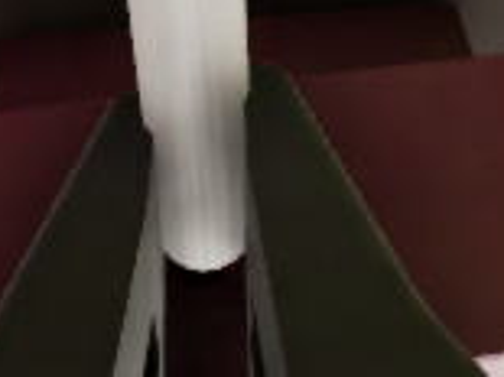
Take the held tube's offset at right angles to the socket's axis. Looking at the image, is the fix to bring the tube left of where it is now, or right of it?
The fix is to bring it left.
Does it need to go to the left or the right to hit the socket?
left
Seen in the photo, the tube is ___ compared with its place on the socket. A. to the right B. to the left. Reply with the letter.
A
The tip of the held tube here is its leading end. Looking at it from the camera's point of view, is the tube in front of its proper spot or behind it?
front
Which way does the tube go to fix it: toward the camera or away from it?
Away from the camera, 1.6 mm.
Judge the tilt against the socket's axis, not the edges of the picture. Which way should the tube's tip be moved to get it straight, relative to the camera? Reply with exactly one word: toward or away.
away
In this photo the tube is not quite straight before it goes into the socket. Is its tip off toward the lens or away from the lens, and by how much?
Toward the lens, 9.0°
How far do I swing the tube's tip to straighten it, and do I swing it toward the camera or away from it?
9.0°, away from the camera
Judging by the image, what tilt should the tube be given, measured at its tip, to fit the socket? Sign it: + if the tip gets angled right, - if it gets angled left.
-5.7°
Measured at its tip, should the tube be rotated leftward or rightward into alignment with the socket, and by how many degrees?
Leftward, 5.7°
